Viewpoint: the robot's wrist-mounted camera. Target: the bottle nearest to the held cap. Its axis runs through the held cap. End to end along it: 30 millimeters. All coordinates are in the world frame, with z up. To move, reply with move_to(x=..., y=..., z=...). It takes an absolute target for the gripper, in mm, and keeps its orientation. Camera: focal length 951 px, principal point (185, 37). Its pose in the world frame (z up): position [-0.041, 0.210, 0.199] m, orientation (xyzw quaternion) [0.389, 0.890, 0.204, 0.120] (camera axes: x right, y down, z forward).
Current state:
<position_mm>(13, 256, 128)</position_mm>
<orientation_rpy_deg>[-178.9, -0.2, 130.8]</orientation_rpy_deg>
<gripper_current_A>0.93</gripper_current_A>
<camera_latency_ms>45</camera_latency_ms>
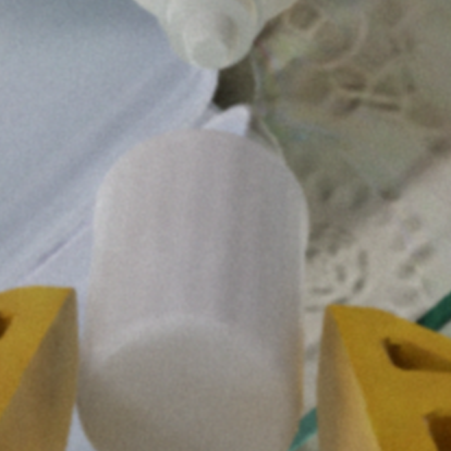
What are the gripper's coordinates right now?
(13, 256, 128)
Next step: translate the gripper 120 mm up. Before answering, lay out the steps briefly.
Now at (13, 256, 128)
Move by (0, 0, 120)
x: 13 + 0 = 13
y: 256 + 0 = 256
z: 128 + 120 = 248
Answer: move_to(x=13, y=256, z=248)
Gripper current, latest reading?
0.93 A
